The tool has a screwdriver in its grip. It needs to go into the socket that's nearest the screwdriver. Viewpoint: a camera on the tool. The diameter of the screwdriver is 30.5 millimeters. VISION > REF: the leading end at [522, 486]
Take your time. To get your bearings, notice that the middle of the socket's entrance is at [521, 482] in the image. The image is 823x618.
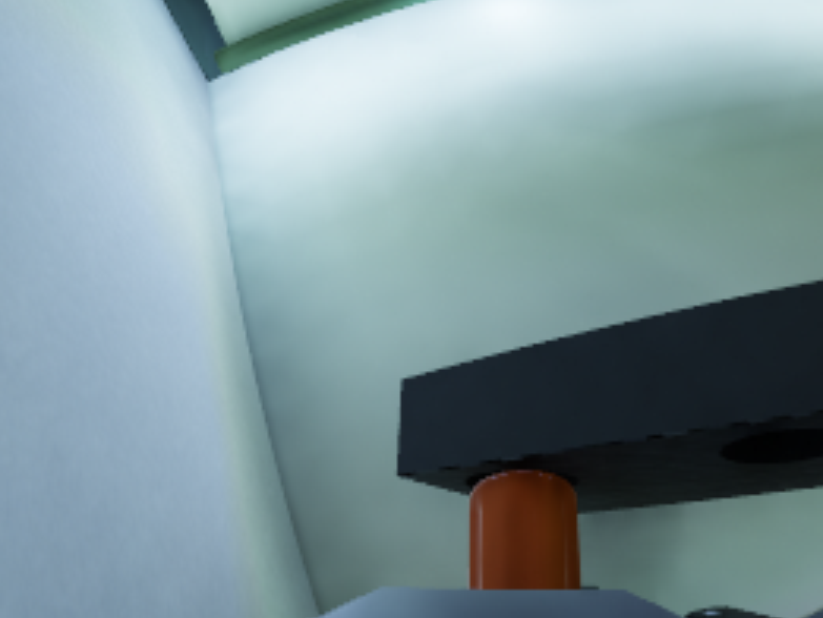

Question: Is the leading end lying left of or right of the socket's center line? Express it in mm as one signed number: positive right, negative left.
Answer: +0.2
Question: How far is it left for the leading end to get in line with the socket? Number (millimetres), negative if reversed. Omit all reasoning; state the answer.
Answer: +0.2
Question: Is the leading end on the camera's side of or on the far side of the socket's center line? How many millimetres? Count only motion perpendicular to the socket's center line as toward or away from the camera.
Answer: Hard to tell from this view: somewhere between 25.0 mm to the camera's side and 5.0 mm to the camera's side. A closer look or another angle would help.
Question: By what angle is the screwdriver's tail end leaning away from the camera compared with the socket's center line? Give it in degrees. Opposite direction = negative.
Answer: -11.2
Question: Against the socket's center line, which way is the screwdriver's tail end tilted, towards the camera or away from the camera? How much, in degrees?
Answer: 11.2 degrees towards
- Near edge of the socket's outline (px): [521, 470]
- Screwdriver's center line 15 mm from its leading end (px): [523, 536]
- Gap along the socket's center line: 3.3 mm
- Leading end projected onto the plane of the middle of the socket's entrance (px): [522, 474]
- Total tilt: 11.3 degrees
